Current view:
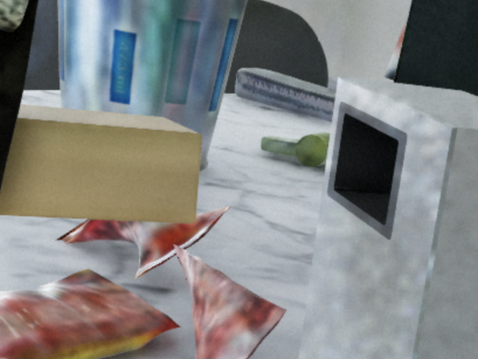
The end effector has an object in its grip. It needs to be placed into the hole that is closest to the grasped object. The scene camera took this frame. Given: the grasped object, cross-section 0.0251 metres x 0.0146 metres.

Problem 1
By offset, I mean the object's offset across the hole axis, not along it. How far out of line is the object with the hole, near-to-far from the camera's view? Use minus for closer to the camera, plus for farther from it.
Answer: -1.0 mm

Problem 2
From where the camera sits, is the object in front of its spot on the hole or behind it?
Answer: in front

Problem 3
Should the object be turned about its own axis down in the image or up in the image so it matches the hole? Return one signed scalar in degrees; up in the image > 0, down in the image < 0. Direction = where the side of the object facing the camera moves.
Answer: -5
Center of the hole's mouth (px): (363, 166)
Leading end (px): (180, 168)
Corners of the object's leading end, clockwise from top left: (166, 117), (203, 134), (196, 224), (160, 197)
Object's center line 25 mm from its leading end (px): (23, 157)
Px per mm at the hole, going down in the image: 5.4
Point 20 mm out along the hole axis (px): (260, 158)
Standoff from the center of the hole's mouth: 34.4 mm
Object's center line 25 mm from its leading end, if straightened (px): (23, 157)
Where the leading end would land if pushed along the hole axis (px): (365, 181)
